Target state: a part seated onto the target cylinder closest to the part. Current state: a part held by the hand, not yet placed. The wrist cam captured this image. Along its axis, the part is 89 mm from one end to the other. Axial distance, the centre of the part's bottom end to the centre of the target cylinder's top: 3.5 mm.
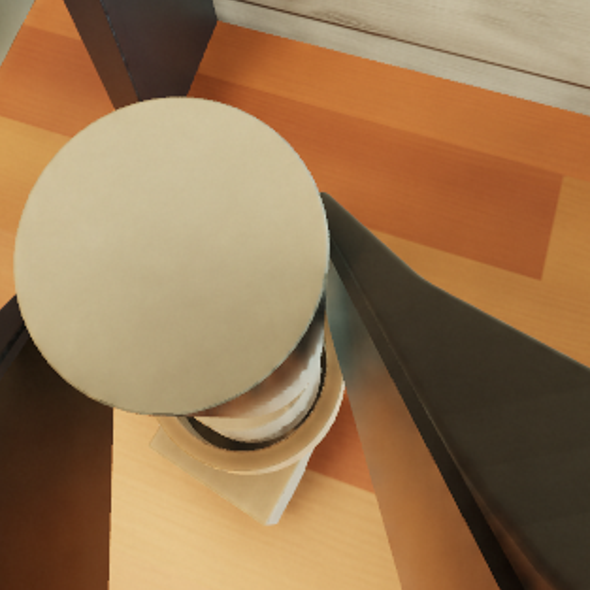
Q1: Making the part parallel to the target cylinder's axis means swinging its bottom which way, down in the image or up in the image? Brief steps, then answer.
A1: Bottom at (245, 333)
50 mm back along its center line: (216, 300)
If it were straight, that would be at (204, 267)
The difference has a component of 32.6 px down in the image
At about 7.6 px/mm, that's 32.6 / 7.6 = 4.3 mm
Its rear end leans asin(4.3 / 50) = 5° that way, so its bottom points up in the image
Answer: down

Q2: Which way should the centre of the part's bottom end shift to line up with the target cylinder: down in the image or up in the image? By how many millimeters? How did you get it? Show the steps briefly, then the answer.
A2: Bottom at (245, 333), target cylinder at (238, 348)
Gap along the axis ≈ 3.5 mm
Pushed straight on, it lands at (247, 337)
Its miss has a component of 10.9 px up in the image
Scale that way ≈ 5.55 px/mm
Offset = 10.9 / 5.55 = 2.0 mm
Answer: down, 2.0 mm

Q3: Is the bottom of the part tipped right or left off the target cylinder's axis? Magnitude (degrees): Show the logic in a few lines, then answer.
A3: Bottom at (245, 333)
50 mm back along its center line: (216, 300)
If it were straight, that would be at (204, 267)
The difference has a component of 13.1 px right
At about 7.5 px/mm, that's 13.1 / 7.5 = 1.7 mm
Its rear end leans asin(1.7 / 50) = 2° that way, so its bottom points left
Answer: left, 2 degrees

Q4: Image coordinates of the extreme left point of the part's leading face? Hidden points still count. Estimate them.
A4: (167, 334)

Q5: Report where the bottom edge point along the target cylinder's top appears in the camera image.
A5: (237, 432)

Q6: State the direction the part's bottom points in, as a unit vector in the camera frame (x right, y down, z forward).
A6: [0.04, 0.37, 0.93]

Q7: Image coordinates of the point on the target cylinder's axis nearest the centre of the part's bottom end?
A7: (236, 344)
